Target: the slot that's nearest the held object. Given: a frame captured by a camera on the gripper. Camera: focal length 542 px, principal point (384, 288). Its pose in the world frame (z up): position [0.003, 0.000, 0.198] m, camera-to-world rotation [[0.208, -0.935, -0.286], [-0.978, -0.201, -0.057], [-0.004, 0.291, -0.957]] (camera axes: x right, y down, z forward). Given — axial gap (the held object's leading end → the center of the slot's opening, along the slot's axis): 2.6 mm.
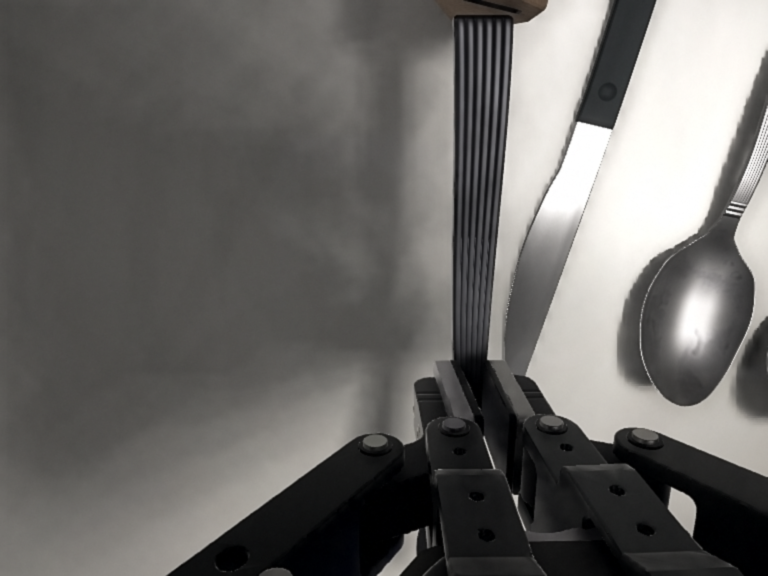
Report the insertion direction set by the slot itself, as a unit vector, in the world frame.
[1.00, -0.01, 0.00]
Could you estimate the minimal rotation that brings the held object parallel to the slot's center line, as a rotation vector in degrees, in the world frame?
[0, -2, -13]
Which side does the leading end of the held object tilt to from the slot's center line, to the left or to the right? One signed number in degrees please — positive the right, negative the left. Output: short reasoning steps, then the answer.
Leading end at (483, 14)
50 mm back along its center line: (474, 213)
If it were straight, that would be at (434, 208)
The difference has a component of 40.3 px to the right
At about 3.62 px/mm, that's 40.3 / 3.62 = 11.1 mm
Its rear end leans asin(11.1 / 50) = 13° that way, so its leading end points to the left
So: -13
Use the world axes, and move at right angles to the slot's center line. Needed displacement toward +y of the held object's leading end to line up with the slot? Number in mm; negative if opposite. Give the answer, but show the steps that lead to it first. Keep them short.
Move to the right ≈ -0.1 mm, along [-0.01, -0.99, 0.12]
Move away from the viewer ≈ 0.4 mm, along [0.00, -0.12, -0.99]
y: -0.1 × -0.99 + 0.4 × -0.12 = 0.1 mm
So: 0.1
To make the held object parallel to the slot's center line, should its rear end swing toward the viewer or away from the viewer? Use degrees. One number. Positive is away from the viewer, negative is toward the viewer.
0
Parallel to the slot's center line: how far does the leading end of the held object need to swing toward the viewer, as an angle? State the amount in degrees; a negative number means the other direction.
0
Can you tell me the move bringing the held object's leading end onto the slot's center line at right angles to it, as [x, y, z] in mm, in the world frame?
[0.0, 0.0, -0.4]
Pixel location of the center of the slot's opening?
(485, 3)
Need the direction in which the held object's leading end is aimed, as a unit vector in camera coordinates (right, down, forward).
[0.00, -0.96, -0.26]
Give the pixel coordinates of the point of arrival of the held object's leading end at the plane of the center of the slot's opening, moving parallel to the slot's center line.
(486, 3)
